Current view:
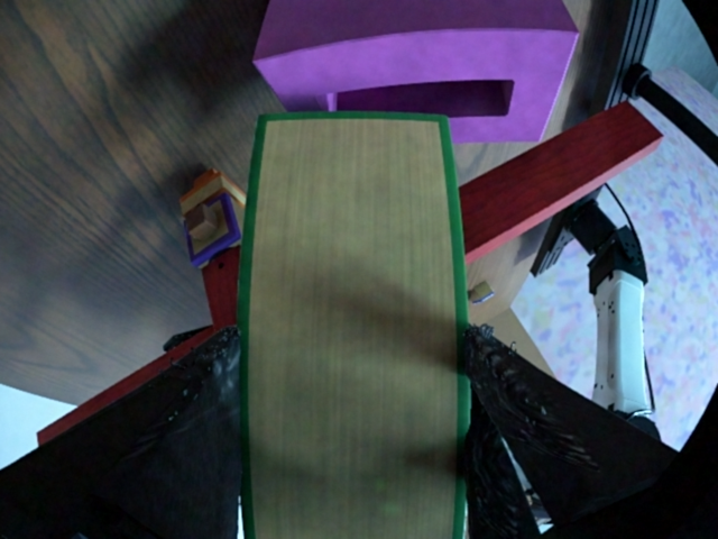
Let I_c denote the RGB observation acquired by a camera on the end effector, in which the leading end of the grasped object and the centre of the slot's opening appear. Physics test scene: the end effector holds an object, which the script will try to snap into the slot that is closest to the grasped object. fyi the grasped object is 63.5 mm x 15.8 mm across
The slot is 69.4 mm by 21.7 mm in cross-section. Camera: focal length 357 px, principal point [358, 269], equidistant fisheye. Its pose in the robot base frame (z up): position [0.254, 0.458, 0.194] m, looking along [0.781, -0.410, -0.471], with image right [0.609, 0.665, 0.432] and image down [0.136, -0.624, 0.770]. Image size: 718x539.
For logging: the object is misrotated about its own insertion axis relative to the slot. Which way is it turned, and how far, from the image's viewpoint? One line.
clockwise 14 degrees
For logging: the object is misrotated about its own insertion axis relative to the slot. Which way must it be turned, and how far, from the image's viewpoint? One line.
counterclockwise 14 degrees
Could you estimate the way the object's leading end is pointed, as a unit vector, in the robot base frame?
[0.04, 0.51, -0.86]
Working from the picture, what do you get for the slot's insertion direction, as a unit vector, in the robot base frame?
[0.04, 0.53, -0.84]
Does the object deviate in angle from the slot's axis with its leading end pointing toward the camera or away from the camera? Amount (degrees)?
Away, 1°
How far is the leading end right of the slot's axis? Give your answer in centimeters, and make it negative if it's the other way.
-2.26
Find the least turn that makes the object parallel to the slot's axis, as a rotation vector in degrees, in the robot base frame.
[1, 0, 0]
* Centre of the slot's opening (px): [416, 102]
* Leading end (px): [352, 123]
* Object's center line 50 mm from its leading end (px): [352, 265]
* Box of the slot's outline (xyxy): [314, 79, 515, 128]
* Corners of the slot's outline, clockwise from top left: [314, 96], [515, 79], [507, 116], [332, 128]
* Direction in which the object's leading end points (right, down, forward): [-0.01, -0.97, 0.22]
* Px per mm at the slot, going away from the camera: 1.7
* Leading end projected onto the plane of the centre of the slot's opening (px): [353, 100]
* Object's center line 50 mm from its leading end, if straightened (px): [348, 265]
